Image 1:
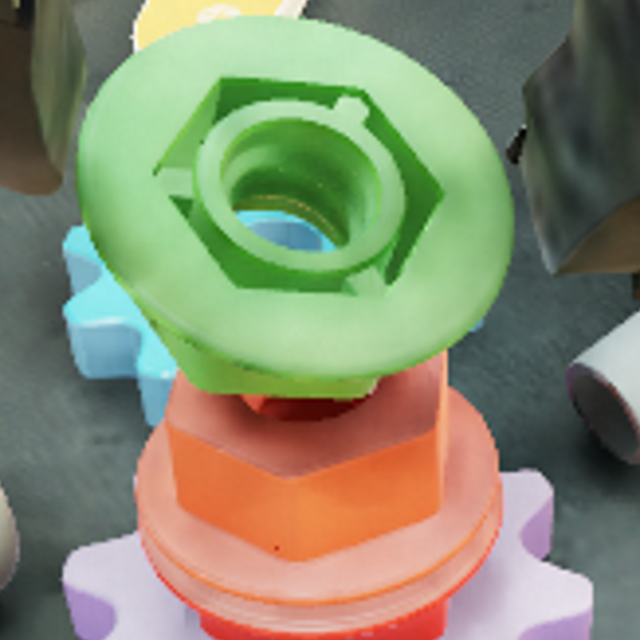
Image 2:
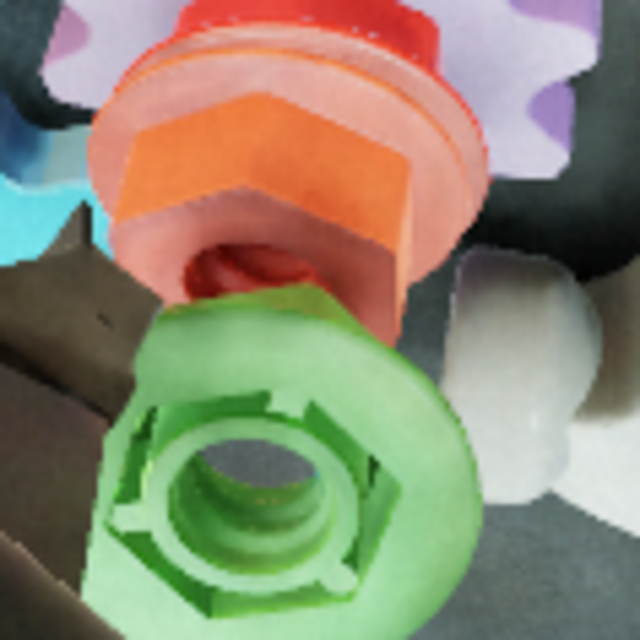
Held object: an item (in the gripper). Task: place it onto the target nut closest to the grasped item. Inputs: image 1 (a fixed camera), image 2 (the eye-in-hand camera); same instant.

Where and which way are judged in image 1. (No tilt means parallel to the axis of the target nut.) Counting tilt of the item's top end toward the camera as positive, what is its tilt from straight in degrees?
20°

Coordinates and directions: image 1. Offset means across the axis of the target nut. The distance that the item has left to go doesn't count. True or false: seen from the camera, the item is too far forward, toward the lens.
True

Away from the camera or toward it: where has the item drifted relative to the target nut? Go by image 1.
Toward it

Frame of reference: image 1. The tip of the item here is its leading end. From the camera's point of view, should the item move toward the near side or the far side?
Toward the far side.

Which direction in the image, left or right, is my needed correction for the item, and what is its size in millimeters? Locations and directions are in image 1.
Right, 2.4 mm

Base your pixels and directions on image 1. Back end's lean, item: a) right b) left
a

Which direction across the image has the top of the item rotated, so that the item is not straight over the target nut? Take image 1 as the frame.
Right

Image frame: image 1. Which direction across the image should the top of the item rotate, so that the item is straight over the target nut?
Left
